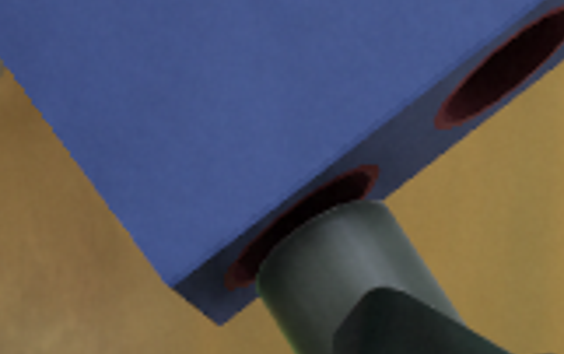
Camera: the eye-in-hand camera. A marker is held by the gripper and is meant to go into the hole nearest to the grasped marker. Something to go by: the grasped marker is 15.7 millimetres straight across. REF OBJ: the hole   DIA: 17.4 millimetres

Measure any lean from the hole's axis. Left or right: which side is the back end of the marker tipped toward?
Left

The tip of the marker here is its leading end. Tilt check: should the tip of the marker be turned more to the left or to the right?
left

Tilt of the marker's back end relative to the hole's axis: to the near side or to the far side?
Near side

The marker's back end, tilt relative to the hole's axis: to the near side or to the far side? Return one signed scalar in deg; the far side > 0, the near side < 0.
-5

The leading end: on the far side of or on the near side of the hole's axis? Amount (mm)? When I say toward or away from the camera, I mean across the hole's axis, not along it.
0 mm

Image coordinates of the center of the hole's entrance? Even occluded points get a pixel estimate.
(302, 227)

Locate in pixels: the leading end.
(316, 239)

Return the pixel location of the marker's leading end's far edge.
(329, 257)

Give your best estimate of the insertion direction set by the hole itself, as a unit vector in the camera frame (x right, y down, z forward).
[-0.60, -0.74, 0.30]

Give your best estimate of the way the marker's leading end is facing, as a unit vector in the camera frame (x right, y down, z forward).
[-0.52, -0.76, 0.39]

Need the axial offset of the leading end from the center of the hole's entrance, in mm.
2 mm

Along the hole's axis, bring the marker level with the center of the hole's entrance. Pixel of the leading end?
(305, 225)
